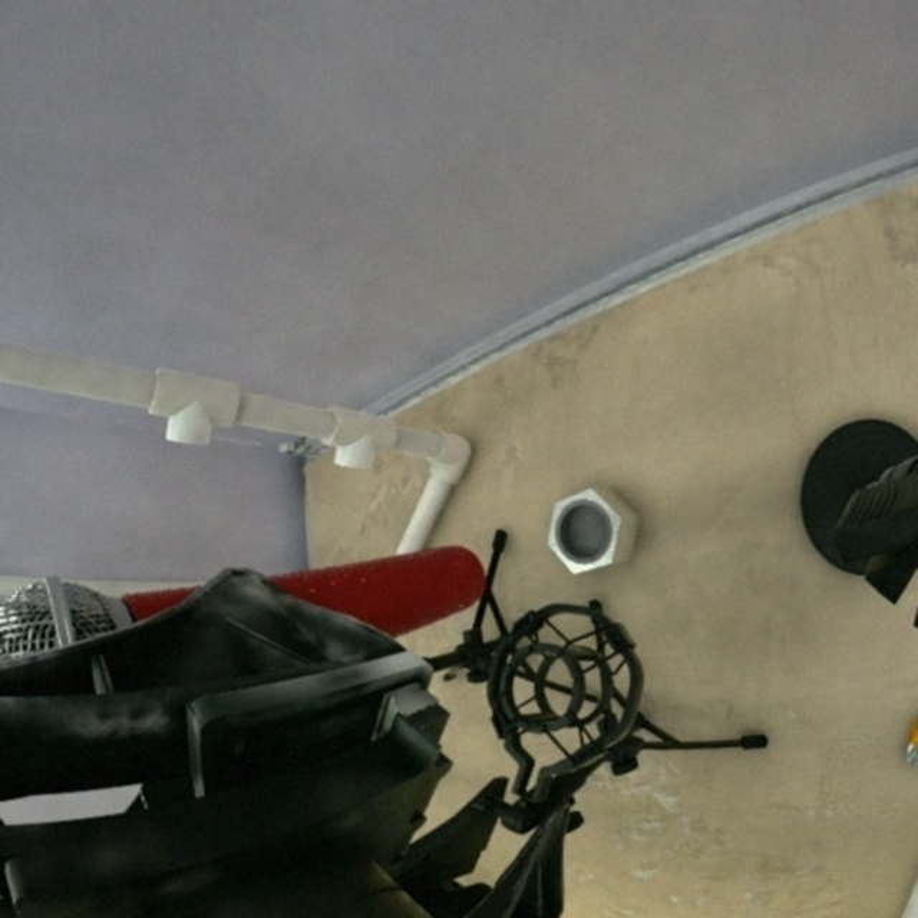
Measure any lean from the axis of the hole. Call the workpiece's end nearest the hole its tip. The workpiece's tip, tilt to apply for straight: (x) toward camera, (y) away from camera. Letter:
x

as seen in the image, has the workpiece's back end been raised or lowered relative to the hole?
it's been lowered.

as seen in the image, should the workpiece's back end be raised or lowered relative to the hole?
it should be raised.

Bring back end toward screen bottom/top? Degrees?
Toward screen top, 5.1°

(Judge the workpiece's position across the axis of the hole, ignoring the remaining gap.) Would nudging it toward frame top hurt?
No

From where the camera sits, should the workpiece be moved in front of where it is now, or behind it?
in front

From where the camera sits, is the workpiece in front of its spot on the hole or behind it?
behind

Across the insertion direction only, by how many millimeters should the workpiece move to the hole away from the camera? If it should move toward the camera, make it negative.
-12.0 mm
